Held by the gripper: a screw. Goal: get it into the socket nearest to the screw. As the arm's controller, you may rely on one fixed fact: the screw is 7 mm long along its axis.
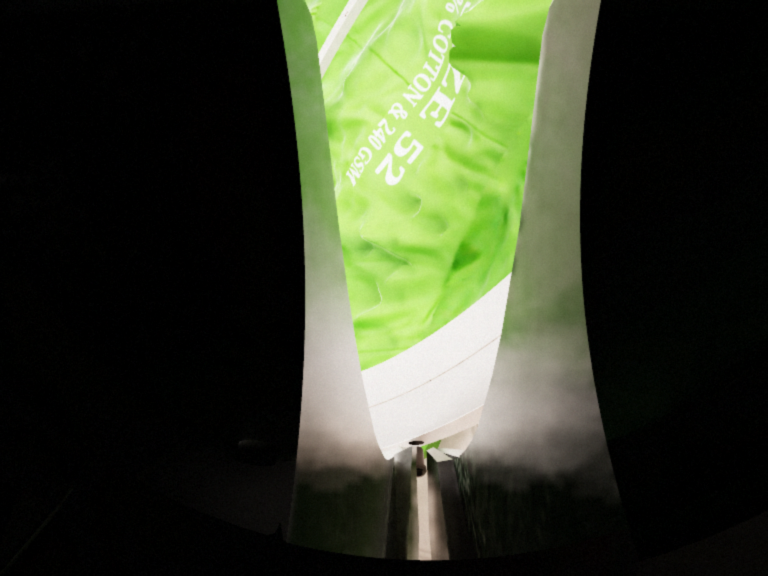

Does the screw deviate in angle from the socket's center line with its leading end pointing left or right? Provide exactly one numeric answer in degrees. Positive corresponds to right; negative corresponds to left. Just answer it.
-0.8
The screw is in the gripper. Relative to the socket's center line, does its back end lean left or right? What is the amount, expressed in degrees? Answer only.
Right, 0.8 deg
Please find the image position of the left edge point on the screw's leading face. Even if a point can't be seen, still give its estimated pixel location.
x=408, y=451
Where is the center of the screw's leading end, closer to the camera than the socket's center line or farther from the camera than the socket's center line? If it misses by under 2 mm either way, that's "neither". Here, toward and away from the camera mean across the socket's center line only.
neither
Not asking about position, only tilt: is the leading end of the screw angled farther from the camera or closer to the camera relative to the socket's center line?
Farther
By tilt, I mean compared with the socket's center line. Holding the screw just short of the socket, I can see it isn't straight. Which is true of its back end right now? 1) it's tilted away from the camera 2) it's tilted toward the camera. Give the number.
2
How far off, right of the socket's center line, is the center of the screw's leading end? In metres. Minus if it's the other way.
-0.0002
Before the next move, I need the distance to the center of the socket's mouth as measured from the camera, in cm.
13.0 cm
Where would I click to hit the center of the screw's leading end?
x=416, y=450
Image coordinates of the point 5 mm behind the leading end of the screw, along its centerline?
x=417, y=466
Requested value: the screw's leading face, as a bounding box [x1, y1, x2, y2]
[408, 446, 423, 455]
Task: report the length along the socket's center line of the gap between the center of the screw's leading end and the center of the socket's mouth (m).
0.0020 m
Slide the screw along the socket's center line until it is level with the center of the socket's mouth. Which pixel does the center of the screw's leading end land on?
x=415, y=443
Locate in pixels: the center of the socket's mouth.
x=416, y=442
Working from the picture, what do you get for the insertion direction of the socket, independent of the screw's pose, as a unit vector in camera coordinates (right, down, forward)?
[-0.02, -0.81, 0.58]
